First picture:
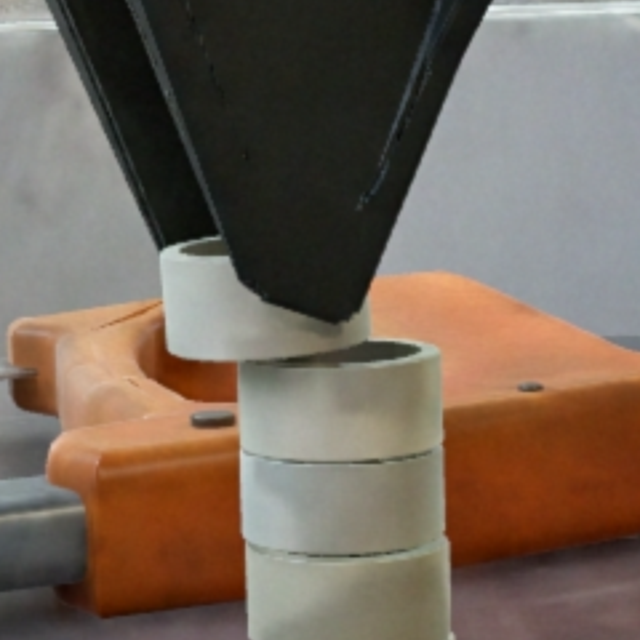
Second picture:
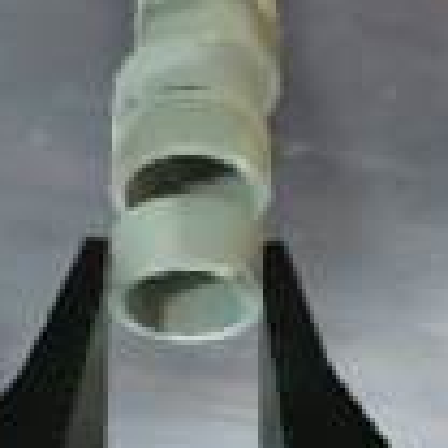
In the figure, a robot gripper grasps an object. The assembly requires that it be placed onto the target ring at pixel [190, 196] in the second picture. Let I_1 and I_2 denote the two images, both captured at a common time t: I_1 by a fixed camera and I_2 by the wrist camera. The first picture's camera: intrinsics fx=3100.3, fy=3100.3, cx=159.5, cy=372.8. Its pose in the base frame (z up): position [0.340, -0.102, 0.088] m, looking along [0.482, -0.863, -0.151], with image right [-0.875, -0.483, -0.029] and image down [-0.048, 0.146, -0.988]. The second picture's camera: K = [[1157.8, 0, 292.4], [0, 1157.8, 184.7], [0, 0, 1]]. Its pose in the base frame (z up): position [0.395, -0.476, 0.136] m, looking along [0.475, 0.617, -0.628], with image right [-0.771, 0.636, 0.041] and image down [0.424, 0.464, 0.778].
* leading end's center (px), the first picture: (269, 343)
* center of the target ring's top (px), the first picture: (339, 351)
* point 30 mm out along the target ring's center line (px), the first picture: (333, 61)
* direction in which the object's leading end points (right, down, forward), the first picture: [0.08, 0.98, 0.16]
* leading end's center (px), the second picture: (189, 238)
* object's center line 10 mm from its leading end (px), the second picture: (187, 302)
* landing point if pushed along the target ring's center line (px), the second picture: (189, 230)
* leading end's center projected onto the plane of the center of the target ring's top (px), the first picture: (269, 356)

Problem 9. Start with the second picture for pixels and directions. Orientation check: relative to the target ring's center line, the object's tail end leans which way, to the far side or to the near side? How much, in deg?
far side, 3 degrees

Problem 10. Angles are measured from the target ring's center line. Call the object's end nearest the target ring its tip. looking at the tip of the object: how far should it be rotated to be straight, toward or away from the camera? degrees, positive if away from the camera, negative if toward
+3°

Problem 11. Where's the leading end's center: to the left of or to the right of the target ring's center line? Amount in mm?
0 mm

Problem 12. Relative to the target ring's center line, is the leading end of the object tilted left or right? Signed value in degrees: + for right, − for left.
0

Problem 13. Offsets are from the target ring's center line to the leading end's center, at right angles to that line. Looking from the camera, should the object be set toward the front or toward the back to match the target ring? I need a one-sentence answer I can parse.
It should be set toward the front.

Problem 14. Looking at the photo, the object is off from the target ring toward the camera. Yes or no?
No

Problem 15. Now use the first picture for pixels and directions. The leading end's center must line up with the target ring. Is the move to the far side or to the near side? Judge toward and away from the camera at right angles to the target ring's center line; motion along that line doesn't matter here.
far side

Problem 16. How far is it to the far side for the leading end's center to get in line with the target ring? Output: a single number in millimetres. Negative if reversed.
+2
